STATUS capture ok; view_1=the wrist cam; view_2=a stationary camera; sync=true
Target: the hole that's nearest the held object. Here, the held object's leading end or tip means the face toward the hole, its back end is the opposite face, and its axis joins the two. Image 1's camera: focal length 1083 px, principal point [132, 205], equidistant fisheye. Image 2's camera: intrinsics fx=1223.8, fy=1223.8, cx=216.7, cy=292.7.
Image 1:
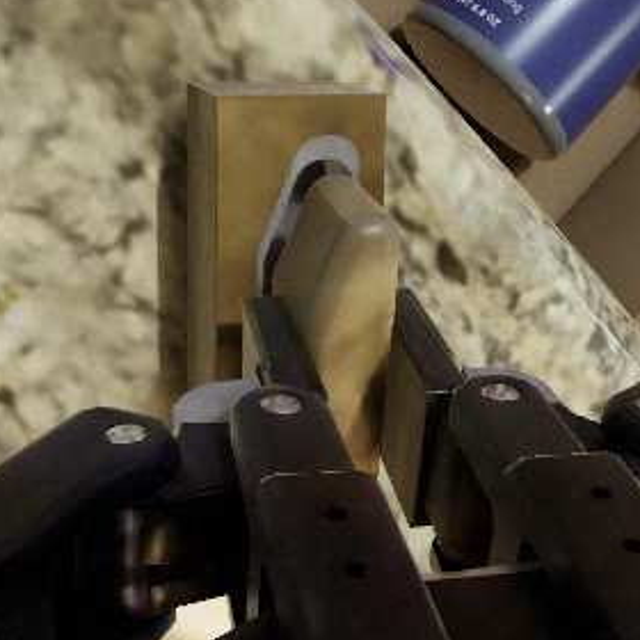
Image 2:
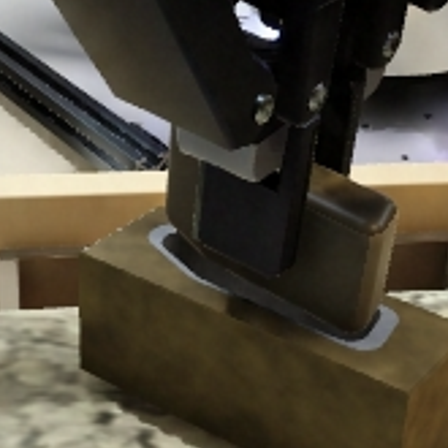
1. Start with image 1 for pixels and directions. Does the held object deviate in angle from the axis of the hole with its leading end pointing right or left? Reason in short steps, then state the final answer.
Leading end at [307, 330]
20 mm back along its center line: [330, 381]
If it were straight, that would be at [340, 368]
The difference has a component of 9.0 px left
At about 6.38 px/mm, that's 9.0 / 6.38 = 1.4 mm
Its back end leans asin(1.4 / 20) = 4° that way, so its leading end points right
Final answer: right
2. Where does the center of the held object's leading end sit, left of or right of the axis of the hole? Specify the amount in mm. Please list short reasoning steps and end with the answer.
Leading end at [307, 330], hole at [304, 323]
Gap along the axis ≈ 3.0 mm
Pushed straight in, it lands at [302, 325]
Its miss has a component of 1.4 px left
Scale that way ≈ 5.69 px/mm
Offset = 1.4 / 5.69 = 0.2 mm
Final answer: left, 0.2 mm
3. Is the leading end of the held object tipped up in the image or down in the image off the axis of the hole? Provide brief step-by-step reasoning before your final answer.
Leading end at [307, 330]
20 mm back along its center line: [330, 381]
If it were straight, that would be at [340, 368]
The difference has a component of 12.6 px down in the image
At about 6.28 px/mm, that's 12.6 / 6.28 = 2.0 mm
Its back end leans asin(2.0 / 20) = 6° that way, so its leading end points up in the image
Final answer: up
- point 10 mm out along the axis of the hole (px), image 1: [319, 341]
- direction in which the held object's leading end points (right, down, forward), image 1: [-0.03, -0.28, 0.96]
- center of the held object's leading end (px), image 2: [262, 271]
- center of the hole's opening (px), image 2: [261, 282]
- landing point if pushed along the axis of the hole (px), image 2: [261, 283]
